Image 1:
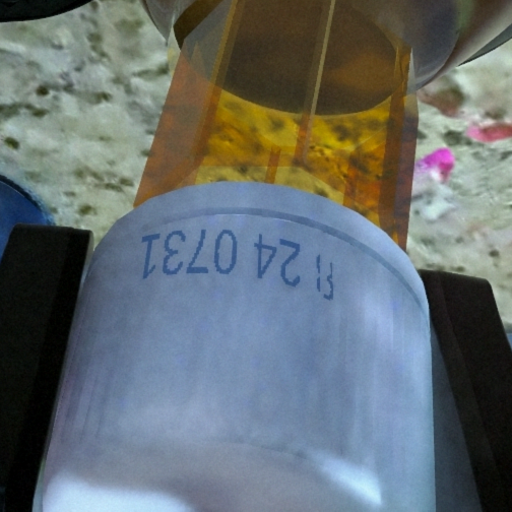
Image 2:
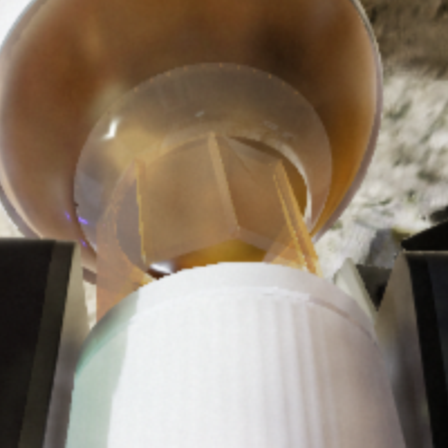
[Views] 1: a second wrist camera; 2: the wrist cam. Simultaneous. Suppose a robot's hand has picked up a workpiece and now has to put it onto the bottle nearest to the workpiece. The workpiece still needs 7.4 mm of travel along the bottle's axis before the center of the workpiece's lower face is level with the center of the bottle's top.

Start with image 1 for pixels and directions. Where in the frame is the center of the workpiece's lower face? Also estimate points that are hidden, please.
(254, 310)

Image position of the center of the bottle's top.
(268, 243)

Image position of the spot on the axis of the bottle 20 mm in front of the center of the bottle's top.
(227, 438)

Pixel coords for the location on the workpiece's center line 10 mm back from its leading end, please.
(242, 402)

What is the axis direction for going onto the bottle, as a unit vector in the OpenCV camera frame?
[0.18, -0.72, 0.67]

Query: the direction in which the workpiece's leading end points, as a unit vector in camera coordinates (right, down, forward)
[0.11, -0.62, 0.78]

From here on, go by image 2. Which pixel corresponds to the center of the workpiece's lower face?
(230, 376)

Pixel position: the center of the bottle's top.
(221, 330)

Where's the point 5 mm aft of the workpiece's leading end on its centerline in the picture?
(234, 418)

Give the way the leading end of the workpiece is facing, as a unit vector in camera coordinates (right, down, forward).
[-0.14, -0.56, 0.82]

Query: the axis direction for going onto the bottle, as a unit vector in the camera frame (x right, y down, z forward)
[-0.21, -0.43, 0.88]

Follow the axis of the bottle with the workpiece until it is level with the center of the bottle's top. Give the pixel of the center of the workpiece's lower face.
(221, 329)

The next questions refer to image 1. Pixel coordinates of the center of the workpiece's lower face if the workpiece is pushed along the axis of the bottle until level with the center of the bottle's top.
(268, 244)

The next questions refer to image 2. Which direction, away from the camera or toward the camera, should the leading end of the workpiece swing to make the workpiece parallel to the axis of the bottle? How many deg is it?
away, 8 degrees

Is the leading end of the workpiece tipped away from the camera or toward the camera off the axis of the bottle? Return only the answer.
toward

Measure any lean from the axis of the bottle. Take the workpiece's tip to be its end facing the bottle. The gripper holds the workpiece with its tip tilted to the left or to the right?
The tip is tilted to the right.

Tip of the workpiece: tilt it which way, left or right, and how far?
5° to the left
